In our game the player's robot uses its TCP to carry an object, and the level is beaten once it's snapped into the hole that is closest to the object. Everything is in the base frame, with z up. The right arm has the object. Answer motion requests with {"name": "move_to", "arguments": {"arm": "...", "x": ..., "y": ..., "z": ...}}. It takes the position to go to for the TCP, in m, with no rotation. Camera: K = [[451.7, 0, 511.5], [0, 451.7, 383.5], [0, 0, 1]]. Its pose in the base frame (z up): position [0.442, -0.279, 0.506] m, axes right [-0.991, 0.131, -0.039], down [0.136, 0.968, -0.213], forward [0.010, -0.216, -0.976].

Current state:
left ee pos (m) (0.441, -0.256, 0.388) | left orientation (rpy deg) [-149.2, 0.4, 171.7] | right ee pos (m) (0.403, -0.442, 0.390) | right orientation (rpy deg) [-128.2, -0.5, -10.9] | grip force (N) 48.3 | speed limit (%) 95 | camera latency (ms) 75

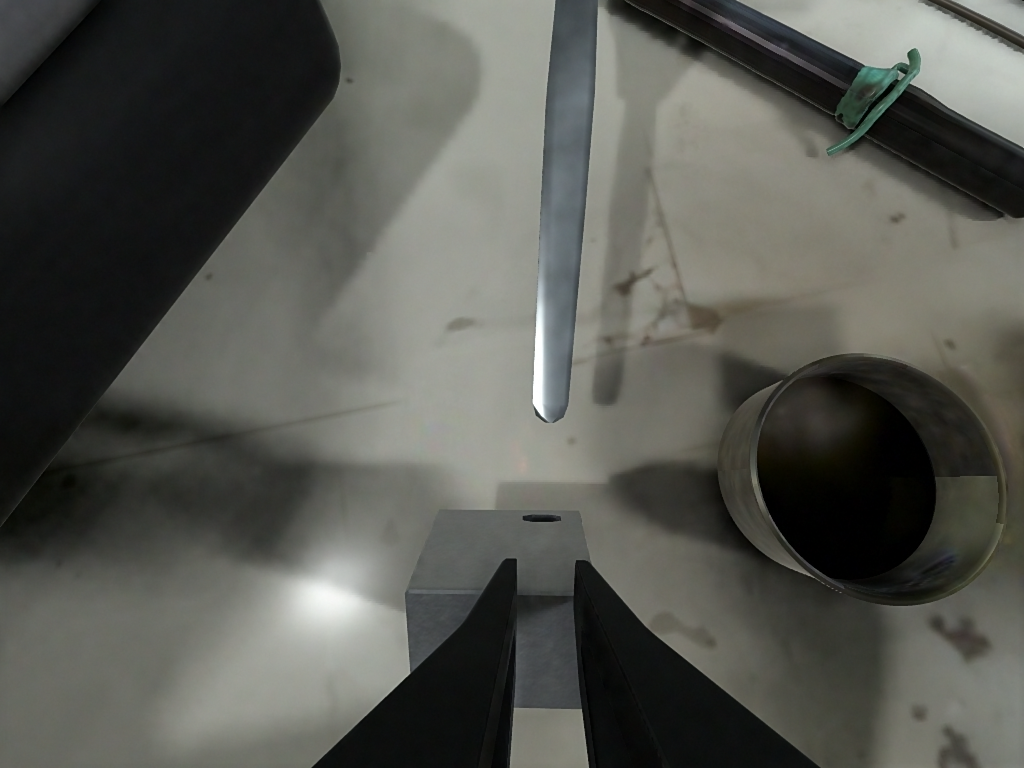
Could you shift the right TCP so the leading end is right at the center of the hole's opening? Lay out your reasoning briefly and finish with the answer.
Now at (0.403, -0.442, 0.390)
Move by (0.006, 0.030, -0.012)
x: 0.403 + 0.006 = 0.409
y: -0.442 + 0.030 = -0.412
z: 0.390 - 0.012 = 0.378
=> {"name": "move_to", "arguments": {"arm": "right", "x": 0.409, "y": -0.412, "z": 0.378}}
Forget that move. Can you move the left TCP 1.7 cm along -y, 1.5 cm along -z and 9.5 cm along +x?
{"name": "move_to", "arguments": {"arm": "left", "x": 0.536, "y": -0.273, "z": 0.373}}
